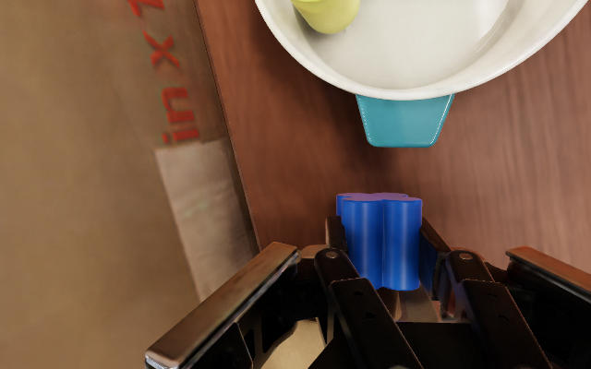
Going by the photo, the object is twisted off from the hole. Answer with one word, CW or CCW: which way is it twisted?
CCW
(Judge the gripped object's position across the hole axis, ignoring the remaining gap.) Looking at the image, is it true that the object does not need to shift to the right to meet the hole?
Yes
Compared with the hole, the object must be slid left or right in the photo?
Left
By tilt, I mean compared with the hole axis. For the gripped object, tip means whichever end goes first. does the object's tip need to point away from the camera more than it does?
yes
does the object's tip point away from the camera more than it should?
no
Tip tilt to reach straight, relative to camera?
8° away from the camera.
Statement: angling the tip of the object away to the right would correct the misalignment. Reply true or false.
false
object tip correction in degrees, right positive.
-5
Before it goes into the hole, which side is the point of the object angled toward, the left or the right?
It's angled toward the right.
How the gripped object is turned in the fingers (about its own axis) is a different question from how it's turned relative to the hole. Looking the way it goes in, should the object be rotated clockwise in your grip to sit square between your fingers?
Yes
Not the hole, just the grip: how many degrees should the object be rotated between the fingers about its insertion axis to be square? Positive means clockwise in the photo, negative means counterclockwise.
5°
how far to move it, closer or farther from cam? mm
closer, 5.6 mm
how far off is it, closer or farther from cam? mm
farther, 5.6 mm
